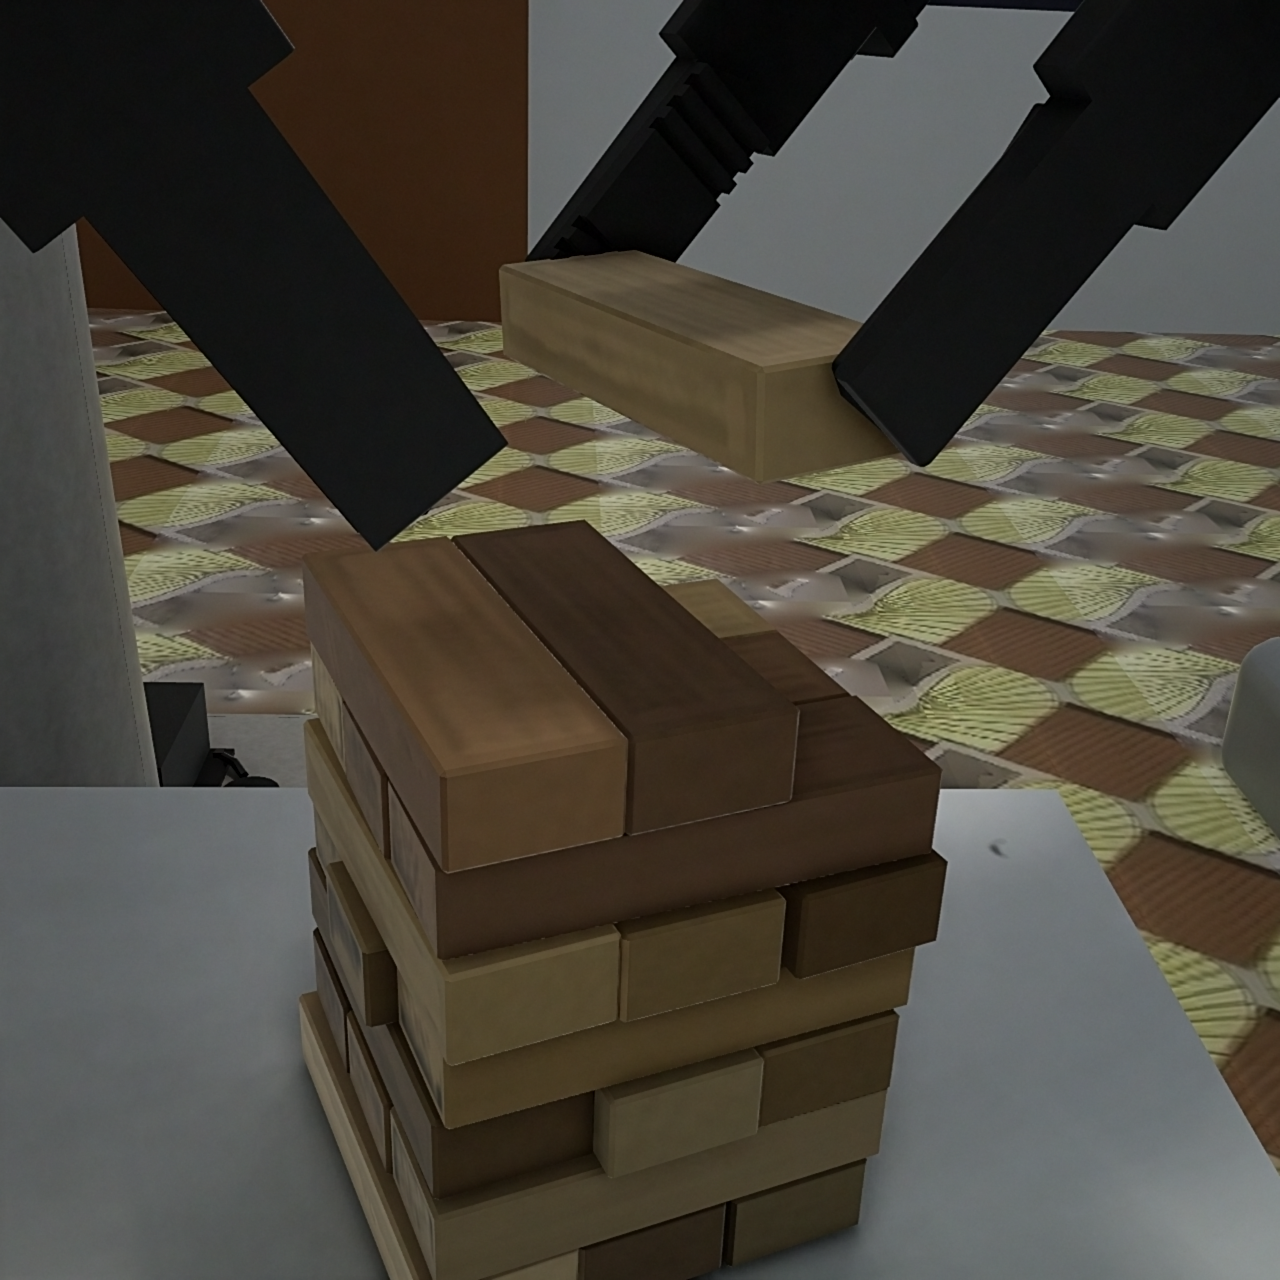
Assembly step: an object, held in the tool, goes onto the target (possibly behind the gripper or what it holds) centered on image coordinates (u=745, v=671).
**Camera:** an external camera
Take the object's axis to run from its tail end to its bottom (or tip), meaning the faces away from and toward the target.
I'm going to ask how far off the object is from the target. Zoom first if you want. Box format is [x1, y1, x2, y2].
[350, 250, 1040, 940]
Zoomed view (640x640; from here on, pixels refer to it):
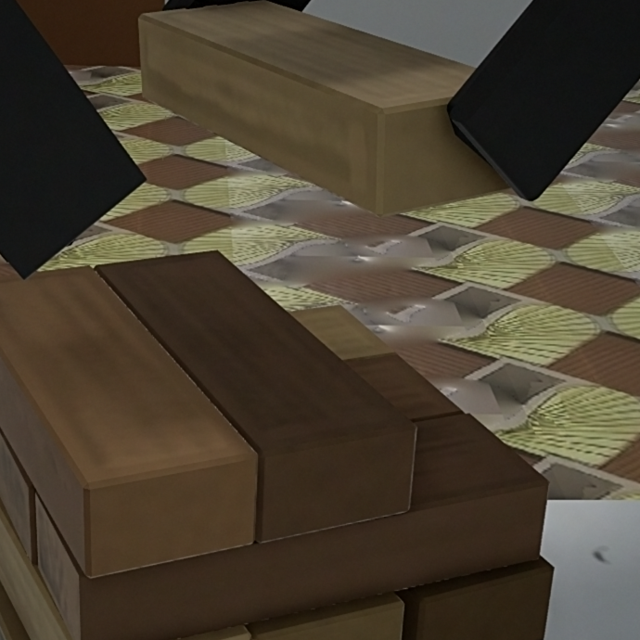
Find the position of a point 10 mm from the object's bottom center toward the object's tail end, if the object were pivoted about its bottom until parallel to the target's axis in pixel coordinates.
(316, 67)
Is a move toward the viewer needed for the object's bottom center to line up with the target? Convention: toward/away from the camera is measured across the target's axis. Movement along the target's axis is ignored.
No
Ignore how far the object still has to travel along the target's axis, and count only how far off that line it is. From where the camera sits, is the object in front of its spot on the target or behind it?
in front
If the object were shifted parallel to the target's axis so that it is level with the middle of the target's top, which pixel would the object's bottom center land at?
(300, 395)
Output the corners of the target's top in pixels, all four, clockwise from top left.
(268, 372), (397, 351), (469, 411), (331, 436)
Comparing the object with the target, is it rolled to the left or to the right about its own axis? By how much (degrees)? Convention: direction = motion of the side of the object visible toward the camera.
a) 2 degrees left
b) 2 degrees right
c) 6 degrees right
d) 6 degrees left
c
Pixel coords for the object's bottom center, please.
(312, 139)
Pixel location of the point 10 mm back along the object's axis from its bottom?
(312, 67)
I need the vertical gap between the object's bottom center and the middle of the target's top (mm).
39.8 mm
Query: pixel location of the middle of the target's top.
(366, 391)
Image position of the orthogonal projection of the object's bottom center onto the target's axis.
(384, 137)
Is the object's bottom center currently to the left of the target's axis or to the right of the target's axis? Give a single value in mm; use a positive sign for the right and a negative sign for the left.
-10.0
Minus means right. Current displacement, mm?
10.0 mm
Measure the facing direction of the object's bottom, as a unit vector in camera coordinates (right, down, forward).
[0.01, 0.91, 0.42]
